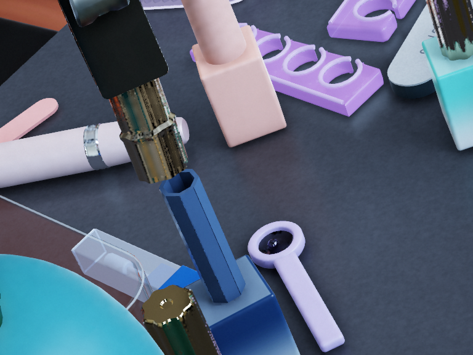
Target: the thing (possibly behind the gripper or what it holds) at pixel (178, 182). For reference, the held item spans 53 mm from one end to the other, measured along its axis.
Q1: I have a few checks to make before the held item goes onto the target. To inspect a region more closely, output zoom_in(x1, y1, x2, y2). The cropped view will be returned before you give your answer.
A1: zoom_in(90, 50, 310, 270)
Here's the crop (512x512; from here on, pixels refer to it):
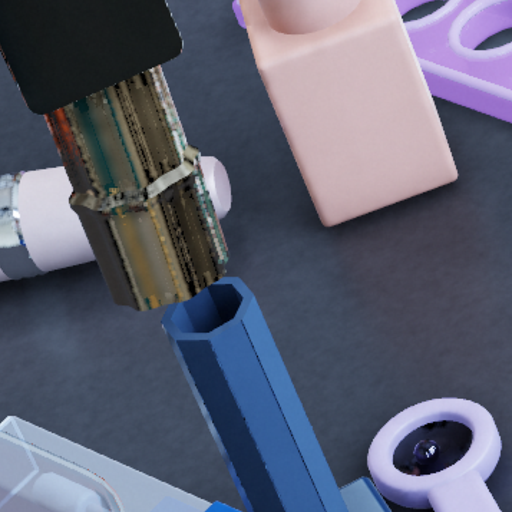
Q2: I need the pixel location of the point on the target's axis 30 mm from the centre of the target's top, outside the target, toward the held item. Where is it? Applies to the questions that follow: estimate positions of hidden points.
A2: (132, 143)
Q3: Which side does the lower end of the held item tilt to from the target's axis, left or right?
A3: left
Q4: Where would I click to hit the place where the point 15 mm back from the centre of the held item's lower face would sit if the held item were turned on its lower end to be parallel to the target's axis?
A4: (134, 195)
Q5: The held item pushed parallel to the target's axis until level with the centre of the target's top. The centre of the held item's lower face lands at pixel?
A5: (195, 330)
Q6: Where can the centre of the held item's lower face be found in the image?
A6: (171, 278)
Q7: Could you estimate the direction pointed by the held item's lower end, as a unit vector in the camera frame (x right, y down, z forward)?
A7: [0.30, 0.85, 0.42]
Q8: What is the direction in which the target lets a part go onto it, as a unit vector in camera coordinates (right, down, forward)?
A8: [0.31, 0.73, 0.61]
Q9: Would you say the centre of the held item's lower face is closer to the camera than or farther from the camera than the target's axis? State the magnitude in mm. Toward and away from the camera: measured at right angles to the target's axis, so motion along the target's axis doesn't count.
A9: 4 mm closer
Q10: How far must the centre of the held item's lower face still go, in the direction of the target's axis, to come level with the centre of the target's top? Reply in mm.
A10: 10 mm
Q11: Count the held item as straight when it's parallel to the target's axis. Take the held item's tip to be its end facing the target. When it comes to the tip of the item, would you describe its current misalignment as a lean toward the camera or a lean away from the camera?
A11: Toward
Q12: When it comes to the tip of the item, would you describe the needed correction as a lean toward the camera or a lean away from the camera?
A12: Away
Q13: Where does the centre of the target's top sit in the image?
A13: (207, 308)
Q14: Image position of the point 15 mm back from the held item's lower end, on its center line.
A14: (136, 181)
